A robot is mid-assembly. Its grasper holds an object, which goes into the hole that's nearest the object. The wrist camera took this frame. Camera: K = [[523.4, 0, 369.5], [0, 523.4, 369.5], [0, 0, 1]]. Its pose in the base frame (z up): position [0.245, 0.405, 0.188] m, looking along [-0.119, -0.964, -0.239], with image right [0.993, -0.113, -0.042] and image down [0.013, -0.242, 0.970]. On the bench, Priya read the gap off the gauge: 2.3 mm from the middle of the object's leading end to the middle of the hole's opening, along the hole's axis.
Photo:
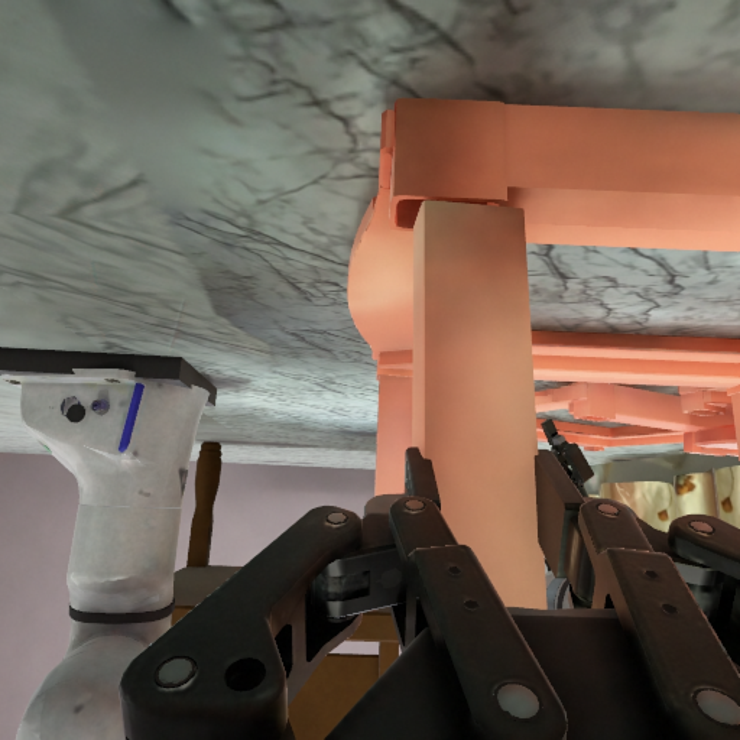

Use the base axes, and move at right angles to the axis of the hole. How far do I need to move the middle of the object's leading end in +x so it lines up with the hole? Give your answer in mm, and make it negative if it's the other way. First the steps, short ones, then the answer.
Move right ≈ -7.6 mm, along [1.00, 0.04, 0.00]
Move away from the camera ≈ 0.7 mm, along [0.04, -1.00, 0.00]
x: -7.6 × 1.0 + 0.7 × 0.04 = -7.6 mm
Answer: -7.6
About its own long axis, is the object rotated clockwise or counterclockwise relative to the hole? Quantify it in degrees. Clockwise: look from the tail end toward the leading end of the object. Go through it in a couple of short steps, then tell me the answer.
Across its leading end, its midline runs from [417, 215] to [515, 223]
Matched to the hole, that would run from [416, 218] to [516, 220]
So it's rolled about 6° clockwise
Answer: Clockwise, 6°
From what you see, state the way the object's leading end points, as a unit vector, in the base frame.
[-0.02, -0.02, -1.00]
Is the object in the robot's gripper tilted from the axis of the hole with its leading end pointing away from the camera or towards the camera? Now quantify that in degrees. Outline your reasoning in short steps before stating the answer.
If it were straight, the object would be seen about 60° from end-on
It's seen about 59° from end-on
Its tail end leans 60 - 59 = 1° towards the camera, so its leading end points away from the camera
Answer: Away, 1°
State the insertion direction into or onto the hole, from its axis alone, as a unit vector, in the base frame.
[0.00, 0.00, -1.00]
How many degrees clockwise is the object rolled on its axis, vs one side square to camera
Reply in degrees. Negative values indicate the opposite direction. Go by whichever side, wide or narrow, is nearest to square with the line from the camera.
17
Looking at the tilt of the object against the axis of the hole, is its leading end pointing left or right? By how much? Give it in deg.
Left, 1°
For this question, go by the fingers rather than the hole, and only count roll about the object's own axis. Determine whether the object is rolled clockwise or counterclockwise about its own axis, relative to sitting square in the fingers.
Clockwise
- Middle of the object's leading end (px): [466, 219]
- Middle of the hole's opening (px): [445, 215]
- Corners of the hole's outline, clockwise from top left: [396, 198], [503, 202], [489, 231], [393, 227]
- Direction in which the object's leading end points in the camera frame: [0.03, -0.96, 0.26]
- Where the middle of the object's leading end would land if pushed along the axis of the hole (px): [466, 213]
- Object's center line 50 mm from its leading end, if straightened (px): [467, 353]
